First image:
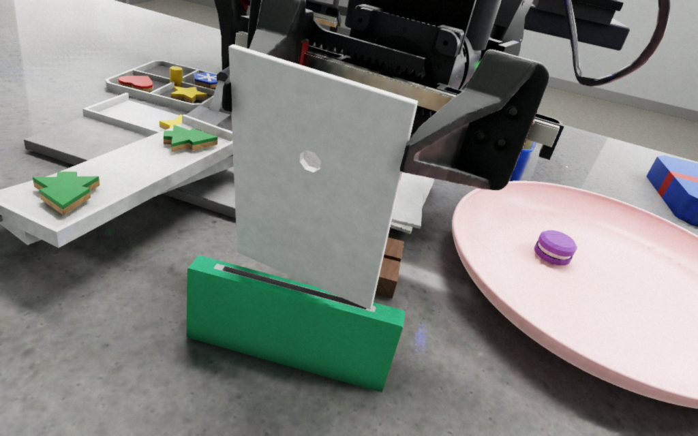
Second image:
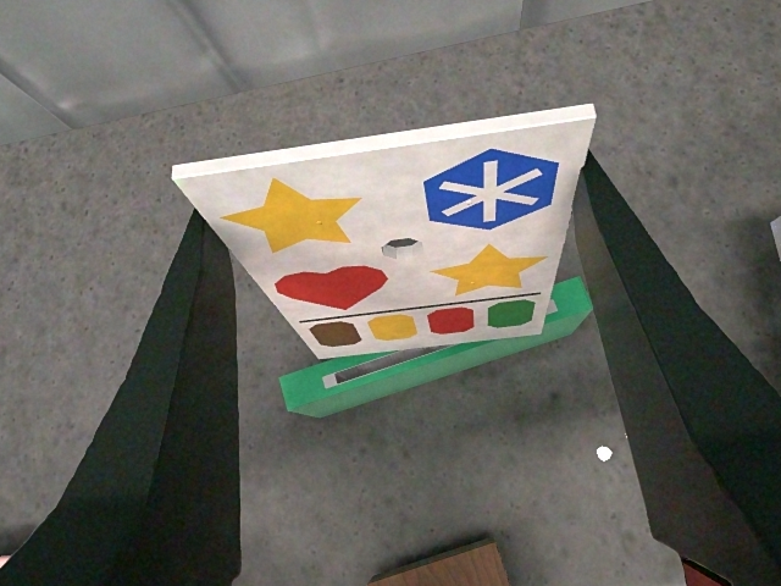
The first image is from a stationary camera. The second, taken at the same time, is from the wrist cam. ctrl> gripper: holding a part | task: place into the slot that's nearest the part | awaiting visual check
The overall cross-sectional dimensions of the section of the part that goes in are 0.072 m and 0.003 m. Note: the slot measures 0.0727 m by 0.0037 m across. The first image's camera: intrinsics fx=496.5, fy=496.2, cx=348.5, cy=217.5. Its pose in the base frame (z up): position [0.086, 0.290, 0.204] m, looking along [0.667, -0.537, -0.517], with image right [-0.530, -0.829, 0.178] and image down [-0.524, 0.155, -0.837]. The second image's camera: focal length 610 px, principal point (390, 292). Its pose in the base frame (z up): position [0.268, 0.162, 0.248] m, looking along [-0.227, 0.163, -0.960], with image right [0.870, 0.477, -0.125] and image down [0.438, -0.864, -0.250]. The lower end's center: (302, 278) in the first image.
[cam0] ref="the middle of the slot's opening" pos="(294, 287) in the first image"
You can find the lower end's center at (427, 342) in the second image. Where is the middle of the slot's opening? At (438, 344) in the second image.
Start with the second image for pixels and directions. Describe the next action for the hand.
Swing the part's tail end 9.0° down in the image, pivoting on its lower end. Twist it 12.3° counterclockwise, as seen from its tail end. Shift the part 0.003 m right and 0.001 m up in the image. Then push it straight in.
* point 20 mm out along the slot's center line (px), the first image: (299, 254)
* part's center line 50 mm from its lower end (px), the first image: (309, 195)
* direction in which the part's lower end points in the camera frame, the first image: [-0.11, 0.76, 0.64]
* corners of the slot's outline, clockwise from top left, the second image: (334, 373), (541, 303), (545, 314), (337, 384)
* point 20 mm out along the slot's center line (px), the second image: (435, 333)
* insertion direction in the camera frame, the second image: [0.13, 0.25, 0.96]
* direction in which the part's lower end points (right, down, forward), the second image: [0.14, 0.40, 0.91]
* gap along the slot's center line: 0.007 m
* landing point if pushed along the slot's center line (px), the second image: (428, 346)
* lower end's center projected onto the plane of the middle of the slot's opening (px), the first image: (300, 289)
